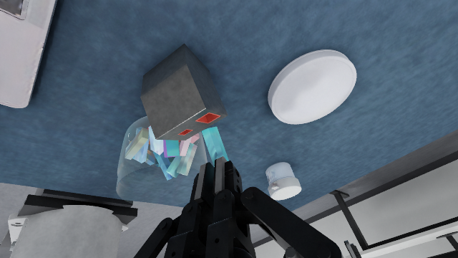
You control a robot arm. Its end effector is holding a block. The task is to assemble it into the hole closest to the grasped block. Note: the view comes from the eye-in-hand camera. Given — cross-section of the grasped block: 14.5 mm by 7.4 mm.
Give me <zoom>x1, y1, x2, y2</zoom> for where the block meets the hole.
<zoom>150, 90, 250, 190</zoom>
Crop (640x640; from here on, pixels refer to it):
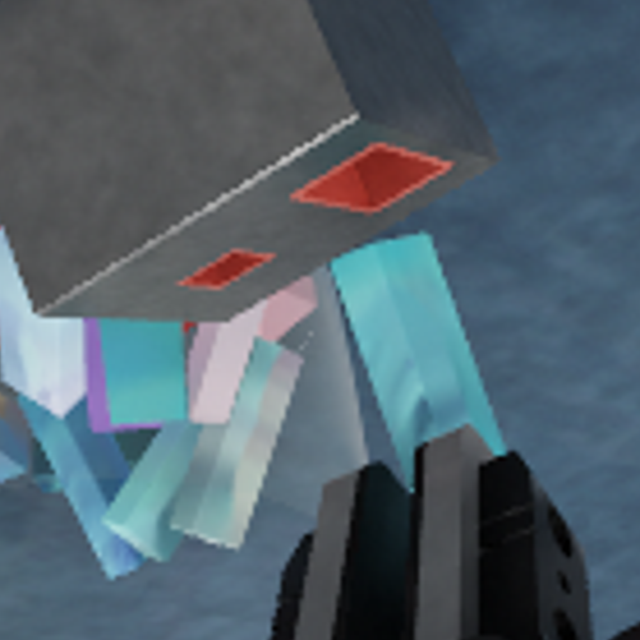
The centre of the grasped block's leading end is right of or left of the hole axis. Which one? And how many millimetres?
left, 3.0 mm
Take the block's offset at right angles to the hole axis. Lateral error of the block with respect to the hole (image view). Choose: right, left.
Left
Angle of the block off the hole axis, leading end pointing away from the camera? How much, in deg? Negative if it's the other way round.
-11
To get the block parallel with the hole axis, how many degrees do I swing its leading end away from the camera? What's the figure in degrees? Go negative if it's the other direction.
11
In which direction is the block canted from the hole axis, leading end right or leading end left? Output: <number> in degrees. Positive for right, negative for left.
4
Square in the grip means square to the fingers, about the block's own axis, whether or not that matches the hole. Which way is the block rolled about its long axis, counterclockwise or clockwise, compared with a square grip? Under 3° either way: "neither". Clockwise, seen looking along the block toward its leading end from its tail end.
counterclockwise
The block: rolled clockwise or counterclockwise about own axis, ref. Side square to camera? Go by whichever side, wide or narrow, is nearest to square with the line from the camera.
counterclockwise
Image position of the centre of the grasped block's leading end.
(379, 245)
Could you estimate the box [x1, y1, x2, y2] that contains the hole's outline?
[299, 147, 445, 209]
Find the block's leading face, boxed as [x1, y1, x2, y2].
[327, 230, 428, 261]
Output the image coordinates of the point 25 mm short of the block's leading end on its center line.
(442, 423)
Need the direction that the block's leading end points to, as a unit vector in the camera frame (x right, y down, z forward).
[-0.34, -0.94, 0.05]
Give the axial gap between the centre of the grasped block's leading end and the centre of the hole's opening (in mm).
7.8 mm
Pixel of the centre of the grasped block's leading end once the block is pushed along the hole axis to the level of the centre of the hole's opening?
(357, 194)
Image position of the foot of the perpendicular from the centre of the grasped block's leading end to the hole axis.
(397, 231)
